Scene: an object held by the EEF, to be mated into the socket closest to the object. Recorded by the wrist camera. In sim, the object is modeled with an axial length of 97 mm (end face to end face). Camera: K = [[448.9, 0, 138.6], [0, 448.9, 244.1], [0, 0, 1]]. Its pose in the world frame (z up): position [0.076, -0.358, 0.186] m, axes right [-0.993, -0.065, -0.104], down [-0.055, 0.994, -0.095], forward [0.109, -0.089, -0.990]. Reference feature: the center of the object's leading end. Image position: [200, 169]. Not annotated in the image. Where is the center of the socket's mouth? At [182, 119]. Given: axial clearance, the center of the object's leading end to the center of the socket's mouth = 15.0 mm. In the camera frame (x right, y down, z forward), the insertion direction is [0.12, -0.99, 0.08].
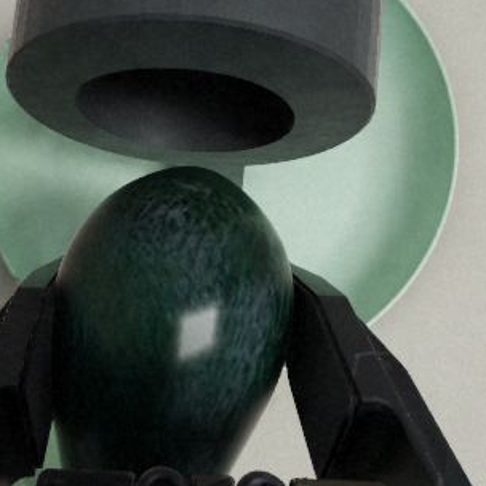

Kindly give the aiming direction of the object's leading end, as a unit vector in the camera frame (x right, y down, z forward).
[0.22, -0.97, 0.08]
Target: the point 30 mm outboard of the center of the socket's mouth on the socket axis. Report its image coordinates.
[170, 228]
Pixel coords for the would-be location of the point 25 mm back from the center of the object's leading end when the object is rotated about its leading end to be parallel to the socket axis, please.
[189, 267]
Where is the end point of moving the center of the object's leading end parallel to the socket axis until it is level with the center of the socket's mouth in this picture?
[206, 112]
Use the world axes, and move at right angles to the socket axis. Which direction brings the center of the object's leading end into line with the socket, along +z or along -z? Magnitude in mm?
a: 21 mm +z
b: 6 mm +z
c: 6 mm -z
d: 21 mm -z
c
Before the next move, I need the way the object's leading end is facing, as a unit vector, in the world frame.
[-0.16, -0.99, -0.01]
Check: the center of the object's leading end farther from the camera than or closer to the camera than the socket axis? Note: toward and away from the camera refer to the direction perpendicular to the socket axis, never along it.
Closer
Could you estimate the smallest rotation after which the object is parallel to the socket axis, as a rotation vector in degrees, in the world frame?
[0, 0, 6]
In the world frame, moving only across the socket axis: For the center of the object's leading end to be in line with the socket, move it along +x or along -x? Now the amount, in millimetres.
6 mm +x
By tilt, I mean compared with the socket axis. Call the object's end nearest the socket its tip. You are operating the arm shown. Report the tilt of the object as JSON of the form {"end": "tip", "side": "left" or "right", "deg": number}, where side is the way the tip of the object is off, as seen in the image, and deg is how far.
{"end": "tip", "side": "right", "deg": 6}
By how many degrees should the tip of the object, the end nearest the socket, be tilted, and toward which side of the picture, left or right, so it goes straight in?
6° to the left
